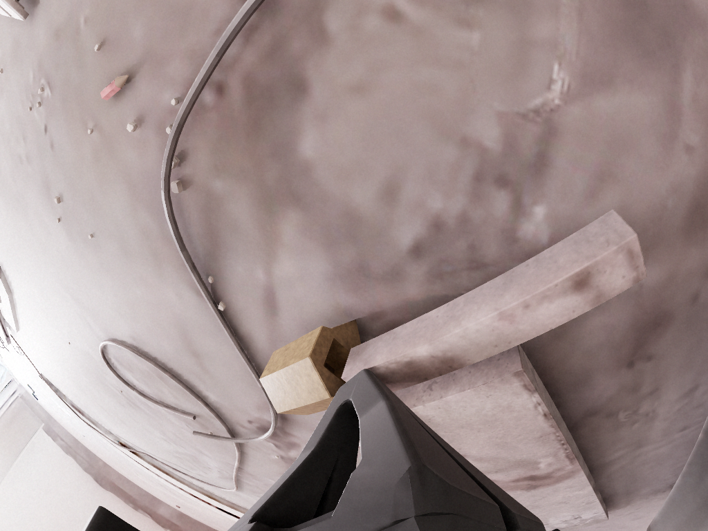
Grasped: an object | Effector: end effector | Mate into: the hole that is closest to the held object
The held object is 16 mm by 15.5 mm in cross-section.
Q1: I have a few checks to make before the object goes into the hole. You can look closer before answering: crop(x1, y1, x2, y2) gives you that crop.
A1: crop(260, 240, 470, 450)
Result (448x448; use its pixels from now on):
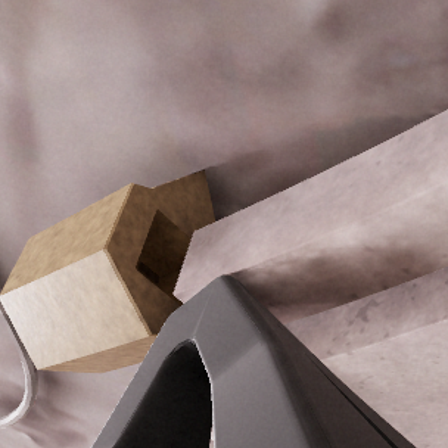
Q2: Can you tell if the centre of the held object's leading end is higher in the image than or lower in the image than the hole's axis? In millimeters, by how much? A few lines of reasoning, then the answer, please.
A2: Leading end at (211, 286), hole at (175, 262)
Gap along the axis ≈ 9.8 mm
Pushed straight in, it lands at (175, 299)
Its miss has a component of 35.1 px toward the bottom of the picture
Scale that way ≈ 5.0 px/mm
Offset = 35.1 / 5.0 = 7.0 mm
=> 7.0 mm lower
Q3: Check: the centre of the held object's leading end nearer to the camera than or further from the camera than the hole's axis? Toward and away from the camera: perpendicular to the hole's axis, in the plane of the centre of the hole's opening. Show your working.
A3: Leading end at (211, 286), hole at (175, 262)
Gap along the axis ≈ 9.8 mm
Pushed straight in, it lands at (175, 299)
Its miss has a component of 14.6 px nearer to the camera
Scale that way ≈ 3.3 px/mm
Offset = 14.6 / 3.3 = 4.4 mm
=> nearer
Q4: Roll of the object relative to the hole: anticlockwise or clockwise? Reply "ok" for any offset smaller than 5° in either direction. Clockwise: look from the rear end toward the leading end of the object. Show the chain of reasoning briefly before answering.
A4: Across its leading end, its midline runs from (182, 261) to (239, 308)
Matched to the hole, that would run from (182, 261) to (239, 308)
So it's rolled about 0°
=> ok
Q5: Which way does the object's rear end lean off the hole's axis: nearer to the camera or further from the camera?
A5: nearer
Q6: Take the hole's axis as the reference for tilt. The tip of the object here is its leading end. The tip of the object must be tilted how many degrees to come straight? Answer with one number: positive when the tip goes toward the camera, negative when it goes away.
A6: +2°
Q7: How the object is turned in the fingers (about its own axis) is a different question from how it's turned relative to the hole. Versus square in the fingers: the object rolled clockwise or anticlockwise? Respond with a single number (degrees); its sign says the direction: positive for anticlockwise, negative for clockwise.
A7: +1
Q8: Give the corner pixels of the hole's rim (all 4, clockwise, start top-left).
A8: (157, 208), (210, 256), (194, 316), (134, 268)
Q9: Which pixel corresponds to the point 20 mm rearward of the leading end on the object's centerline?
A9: (296, 253)
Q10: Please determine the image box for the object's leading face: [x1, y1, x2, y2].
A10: [171, 230, 247, 341]
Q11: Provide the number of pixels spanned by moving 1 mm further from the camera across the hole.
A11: 3.2
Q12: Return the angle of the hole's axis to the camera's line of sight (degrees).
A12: 50
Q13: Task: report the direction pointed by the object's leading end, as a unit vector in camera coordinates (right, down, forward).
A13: [-0.71, 0.47, 0.53]
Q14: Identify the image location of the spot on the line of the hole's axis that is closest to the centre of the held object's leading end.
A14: (210, 246)
